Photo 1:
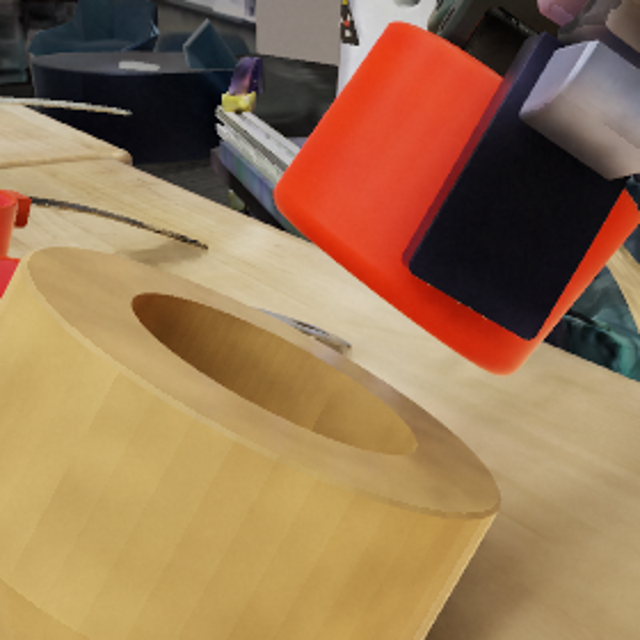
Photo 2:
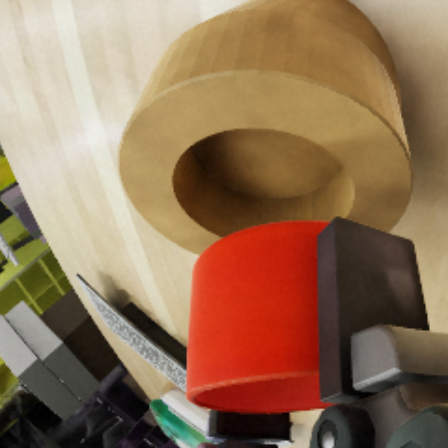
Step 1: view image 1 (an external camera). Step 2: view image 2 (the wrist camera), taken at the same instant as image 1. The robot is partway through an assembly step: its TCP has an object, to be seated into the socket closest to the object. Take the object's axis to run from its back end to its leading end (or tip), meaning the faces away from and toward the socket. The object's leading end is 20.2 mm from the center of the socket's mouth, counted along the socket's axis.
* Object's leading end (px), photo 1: (387, 292)
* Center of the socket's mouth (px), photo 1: (280, 370)
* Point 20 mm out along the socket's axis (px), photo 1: (337, 267)
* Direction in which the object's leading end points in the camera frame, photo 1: [-0.61, 0.79, 0.03]
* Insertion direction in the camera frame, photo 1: [-0.49, 0.87, 0.08]
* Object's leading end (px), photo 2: (289, 266)
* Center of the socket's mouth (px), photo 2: (262, 197)
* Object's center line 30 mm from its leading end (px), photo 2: (301, 376)
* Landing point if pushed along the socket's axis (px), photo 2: (291, 207)
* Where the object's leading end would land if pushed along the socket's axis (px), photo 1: (330, 394)
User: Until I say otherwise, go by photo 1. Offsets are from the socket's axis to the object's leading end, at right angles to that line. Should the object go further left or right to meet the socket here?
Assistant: left
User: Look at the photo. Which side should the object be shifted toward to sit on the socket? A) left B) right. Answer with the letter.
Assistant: A
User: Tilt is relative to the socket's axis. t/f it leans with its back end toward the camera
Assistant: false
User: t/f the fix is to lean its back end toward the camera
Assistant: true
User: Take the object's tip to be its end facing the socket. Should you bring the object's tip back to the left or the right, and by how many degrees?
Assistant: The right, 9°
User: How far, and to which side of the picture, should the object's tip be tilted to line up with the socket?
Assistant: 9° to the right
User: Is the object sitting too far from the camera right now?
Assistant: Yes
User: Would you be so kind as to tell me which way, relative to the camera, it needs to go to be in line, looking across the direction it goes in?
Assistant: Toward the camera
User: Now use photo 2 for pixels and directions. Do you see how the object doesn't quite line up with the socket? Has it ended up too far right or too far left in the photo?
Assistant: It's ended up too far right.
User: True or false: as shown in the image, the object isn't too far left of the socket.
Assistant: True
